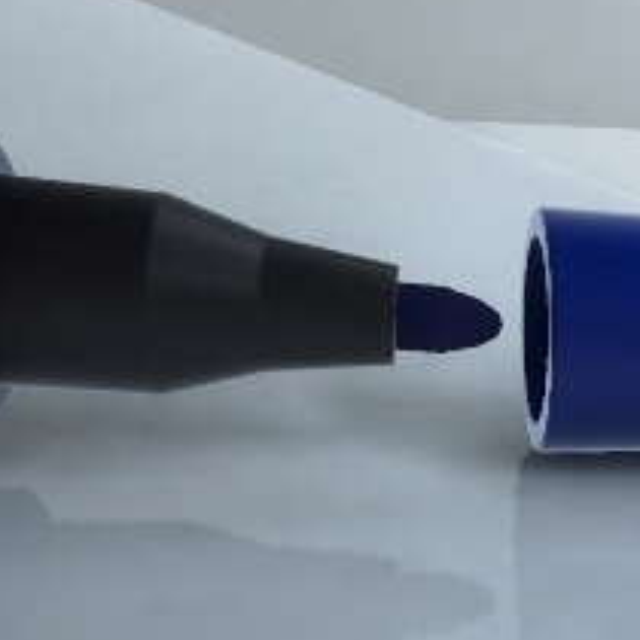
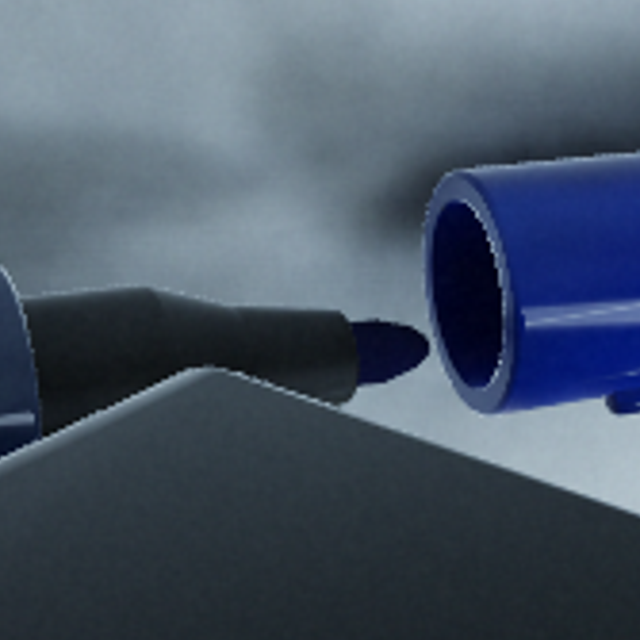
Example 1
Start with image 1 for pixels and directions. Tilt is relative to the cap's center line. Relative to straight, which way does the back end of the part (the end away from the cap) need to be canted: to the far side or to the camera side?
Camera side
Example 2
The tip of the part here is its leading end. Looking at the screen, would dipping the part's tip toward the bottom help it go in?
No
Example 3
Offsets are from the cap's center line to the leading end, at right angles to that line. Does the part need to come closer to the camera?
No.
